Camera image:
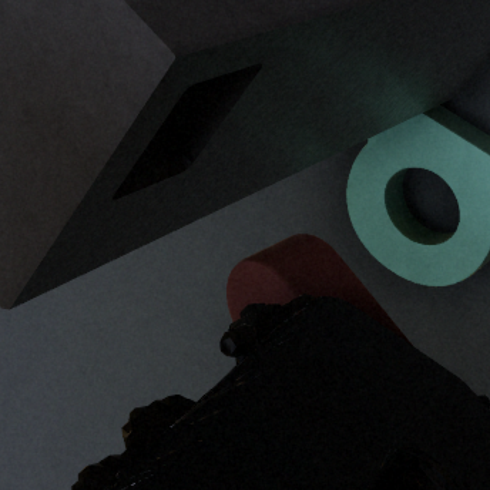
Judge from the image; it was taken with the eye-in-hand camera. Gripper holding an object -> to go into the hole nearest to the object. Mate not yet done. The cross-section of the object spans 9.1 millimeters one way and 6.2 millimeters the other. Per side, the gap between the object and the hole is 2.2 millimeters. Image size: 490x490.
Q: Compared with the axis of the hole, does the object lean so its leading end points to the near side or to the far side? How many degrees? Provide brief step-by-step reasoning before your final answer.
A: If it were straight, the object would be seen about 79° from end-on
It's seen about 73° from end-on
Its tail end leans 79 - 73 = 6° to the near side, so its leading end points to the far side
Final answer: 6 deg to the far side

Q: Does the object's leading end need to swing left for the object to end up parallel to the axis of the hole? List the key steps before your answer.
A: Leading end at (257, 256)
10 mm back along its center line: (335, 356)
If it were straight, that would be at (343, 351)
The difference has a component of 9.2 px left
At about 13.13 px/mm, that's 9.2 / 13.13 = 0.7 mm
Its tail end leans asin(0.7 / 10) = 4° that way, so its leading end points right
Final answer: Yes

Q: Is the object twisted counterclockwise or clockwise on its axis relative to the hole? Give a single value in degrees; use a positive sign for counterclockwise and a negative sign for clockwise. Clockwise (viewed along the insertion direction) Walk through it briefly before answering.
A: Across its leading end, its midline runs from (228, 270) to (286, 242)
Matched to the hole, that would run from (232, 265) to (282, 248)
So it's rolled about 14° counterclockwise
Final answer: 14

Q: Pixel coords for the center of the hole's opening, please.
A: (187, 131)

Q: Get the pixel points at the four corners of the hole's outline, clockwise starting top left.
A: (187, 86), (266, 61), (187, 170), (108, 202)

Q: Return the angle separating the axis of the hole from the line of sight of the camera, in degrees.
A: 73

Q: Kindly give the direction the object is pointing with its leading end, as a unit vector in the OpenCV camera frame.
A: [-0.60, -0.72, 0.35]

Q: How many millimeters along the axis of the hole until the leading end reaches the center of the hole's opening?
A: 11.5 mm

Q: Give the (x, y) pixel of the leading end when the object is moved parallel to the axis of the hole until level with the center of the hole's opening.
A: (164, 153)
